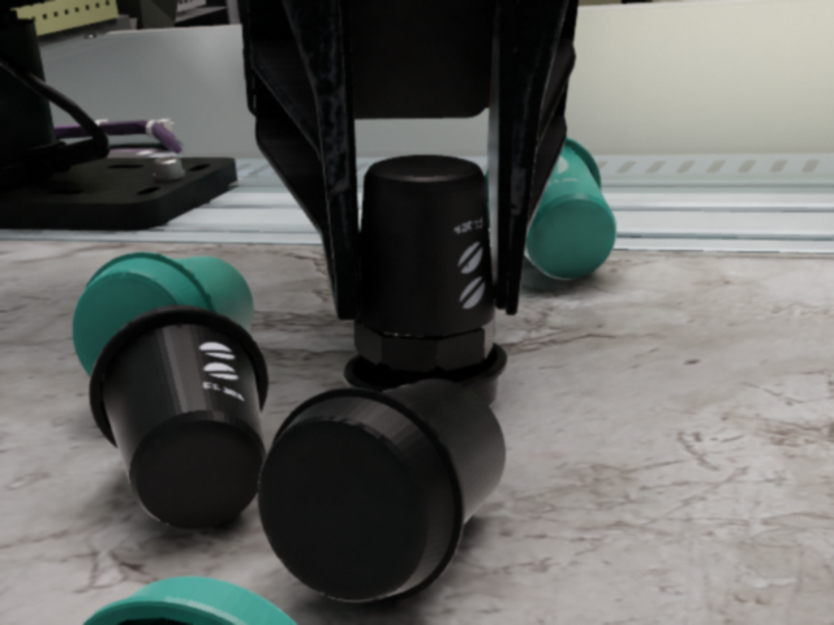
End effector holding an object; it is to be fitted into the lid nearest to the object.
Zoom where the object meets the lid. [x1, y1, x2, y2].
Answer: [260, 50, 660, 450]
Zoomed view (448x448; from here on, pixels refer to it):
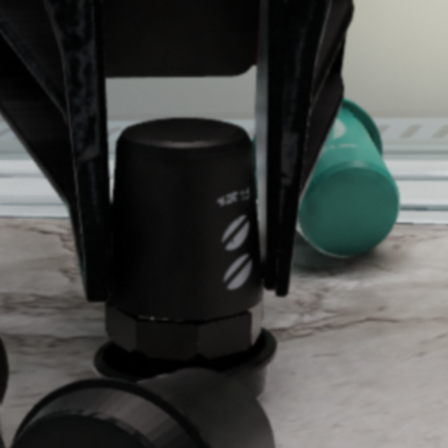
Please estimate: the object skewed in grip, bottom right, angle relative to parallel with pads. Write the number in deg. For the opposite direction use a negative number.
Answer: 1
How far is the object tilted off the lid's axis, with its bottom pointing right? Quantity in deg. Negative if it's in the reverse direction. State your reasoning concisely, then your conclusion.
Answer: Bottom at (184, 332)
30 mm back along its center line: (184, 186)
If it were straight, that would be at (169, 186)
The difference has a component of 15.0 px right
At about 5.26 px/mm, that's 15.0 / 5.26 = 2.9 mm
Its back end leans asin(2.9 / 30) = 6° that way, so its bottom points left
Final answer: -6
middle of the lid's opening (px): (184, 348)
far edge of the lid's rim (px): (181, 321)
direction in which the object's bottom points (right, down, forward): [0.01, 0.94, 0.33]
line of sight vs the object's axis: 69 deg
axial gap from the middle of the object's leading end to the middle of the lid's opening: 3.2 mm
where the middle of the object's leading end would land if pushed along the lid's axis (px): (186, 347)
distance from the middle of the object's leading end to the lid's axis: 0.4 mm
